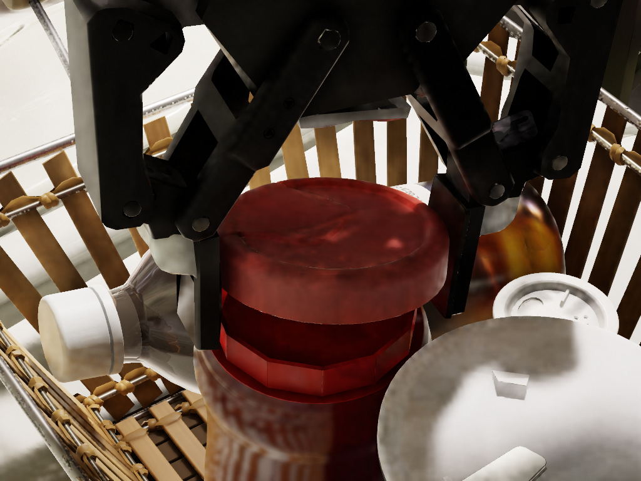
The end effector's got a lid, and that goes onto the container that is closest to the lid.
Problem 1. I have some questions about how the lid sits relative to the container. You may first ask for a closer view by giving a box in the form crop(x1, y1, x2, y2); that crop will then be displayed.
crop(140, 101, 520, 481)
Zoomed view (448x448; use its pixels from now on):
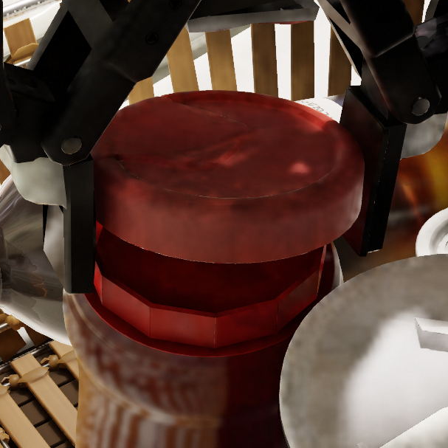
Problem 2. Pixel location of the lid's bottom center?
(222, 195)
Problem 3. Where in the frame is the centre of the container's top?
(206, 227)
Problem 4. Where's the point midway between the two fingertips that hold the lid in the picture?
(212, 277)
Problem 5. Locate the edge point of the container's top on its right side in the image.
(327, 231)
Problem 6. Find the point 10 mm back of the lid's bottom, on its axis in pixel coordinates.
(224, 157)
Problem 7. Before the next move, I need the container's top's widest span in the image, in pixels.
240
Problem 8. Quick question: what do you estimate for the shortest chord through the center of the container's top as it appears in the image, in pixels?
167
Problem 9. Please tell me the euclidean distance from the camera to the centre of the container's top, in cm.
40.4 cm
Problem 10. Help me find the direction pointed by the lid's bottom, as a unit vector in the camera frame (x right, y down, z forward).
[-0.03, 0.89, 0.45]
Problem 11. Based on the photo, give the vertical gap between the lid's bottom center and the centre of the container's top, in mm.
11.0
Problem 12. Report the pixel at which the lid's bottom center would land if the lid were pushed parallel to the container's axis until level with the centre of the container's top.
(221, 228)
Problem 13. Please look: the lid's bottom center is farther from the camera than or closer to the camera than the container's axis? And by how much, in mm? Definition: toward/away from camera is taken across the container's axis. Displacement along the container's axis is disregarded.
0.2 mm closer
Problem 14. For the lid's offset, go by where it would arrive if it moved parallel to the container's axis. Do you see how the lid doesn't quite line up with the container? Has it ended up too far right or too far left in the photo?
It's ended up too far right.
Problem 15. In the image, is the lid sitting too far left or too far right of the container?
Right
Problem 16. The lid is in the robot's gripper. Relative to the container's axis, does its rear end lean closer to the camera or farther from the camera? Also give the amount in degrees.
15 degrees farther
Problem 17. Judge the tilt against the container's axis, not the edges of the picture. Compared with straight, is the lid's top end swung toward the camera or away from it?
The top end is swung away from the camera.
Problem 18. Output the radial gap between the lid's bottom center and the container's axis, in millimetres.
3.6
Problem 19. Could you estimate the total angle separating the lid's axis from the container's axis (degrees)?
15
